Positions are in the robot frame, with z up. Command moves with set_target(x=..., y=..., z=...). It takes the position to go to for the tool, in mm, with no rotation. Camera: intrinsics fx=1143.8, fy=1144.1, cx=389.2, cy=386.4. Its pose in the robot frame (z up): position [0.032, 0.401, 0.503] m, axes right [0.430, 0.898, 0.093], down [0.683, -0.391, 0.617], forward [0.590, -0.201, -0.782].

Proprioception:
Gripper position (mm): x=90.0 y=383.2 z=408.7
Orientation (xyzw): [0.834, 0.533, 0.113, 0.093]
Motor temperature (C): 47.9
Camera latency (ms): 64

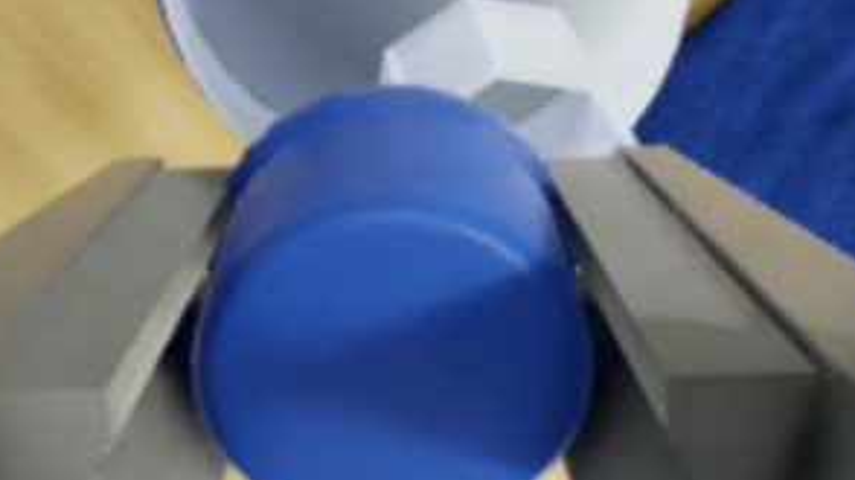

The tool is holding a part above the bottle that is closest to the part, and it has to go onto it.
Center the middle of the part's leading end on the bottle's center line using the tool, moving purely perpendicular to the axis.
set_target(x=96.6, y=395.7, z=408.7)
